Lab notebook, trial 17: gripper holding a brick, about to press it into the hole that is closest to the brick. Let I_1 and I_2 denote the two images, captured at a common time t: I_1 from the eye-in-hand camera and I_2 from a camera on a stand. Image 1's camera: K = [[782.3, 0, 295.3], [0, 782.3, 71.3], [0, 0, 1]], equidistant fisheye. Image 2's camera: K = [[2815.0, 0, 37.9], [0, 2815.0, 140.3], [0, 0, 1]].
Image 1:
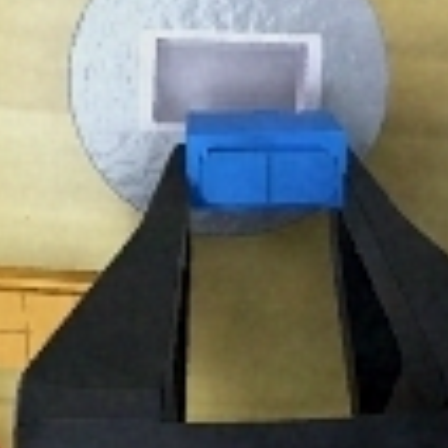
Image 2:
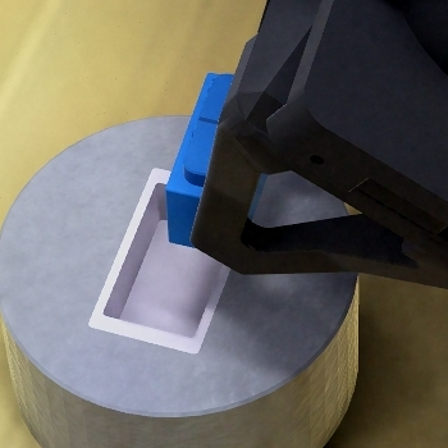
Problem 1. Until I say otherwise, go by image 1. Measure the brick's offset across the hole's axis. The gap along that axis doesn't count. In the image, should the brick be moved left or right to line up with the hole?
Left
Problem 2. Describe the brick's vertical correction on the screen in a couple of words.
Move it up
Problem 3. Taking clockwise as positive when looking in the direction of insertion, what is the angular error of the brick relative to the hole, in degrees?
-2°
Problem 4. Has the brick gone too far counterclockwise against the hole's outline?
Yes
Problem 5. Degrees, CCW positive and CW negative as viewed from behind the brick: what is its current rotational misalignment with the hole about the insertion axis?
2°
